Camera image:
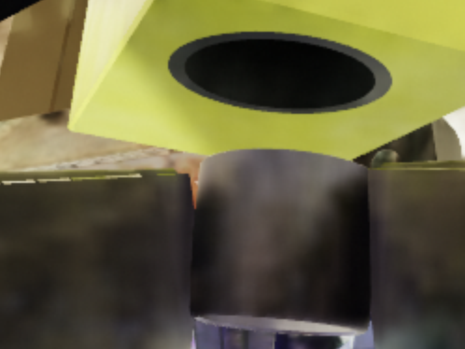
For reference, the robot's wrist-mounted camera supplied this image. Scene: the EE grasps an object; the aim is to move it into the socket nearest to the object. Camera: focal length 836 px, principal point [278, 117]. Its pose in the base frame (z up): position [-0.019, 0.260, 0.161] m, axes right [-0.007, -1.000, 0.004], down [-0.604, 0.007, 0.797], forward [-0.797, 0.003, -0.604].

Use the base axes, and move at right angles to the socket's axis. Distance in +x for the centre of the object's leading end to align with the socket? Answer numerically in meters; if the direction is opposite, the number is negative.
0.0049

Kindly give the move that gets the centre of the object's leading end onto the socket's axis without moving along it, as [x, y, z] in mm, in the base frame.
[4.9, 1.6, 1.6]

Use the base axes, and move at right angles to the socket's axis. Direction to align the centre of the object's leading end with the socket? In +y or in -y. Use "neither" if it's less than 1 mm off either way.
+y

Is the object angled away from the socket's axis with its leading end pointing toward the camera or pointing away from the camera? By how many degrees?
Away, 1 degree

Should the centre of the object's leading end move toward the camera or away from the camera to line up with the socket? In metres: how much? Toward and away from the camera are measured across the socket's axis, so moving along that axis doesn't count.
Toward, 0.0051 m

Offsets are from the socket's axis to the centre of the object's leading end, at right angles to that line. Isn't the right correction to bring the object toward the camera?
Yes

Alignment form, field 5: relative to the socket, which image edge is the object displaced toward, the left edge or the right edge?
Right edge

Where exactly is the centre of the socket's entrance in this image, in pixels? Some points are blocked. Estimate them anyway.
[279, 77]

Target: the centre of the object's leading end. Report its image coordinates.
[288, 174]

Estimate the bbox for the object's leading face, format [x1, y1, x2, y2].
[199, 147, 378, 196]

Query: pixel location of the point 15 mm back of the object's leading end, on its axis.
[275, 326]

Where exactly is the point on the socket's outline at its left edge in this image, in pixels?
[184, 70]

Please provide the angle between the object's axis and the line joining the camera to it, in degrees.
75 degrees

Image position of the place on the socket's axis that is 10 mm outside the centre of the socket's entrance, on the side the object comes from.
[271, 176]

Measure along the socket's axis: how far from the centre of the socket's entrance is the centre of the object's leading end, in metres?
0.0083 m

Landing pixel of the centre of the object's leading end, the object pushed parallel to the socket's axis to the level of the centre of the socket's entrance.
[294, 96]

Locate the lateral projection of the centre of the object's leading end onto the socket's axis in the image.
[272, 159]

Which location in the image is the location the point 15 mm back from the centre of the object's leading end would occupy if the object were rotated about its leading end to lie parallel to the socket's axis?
[277, 326]
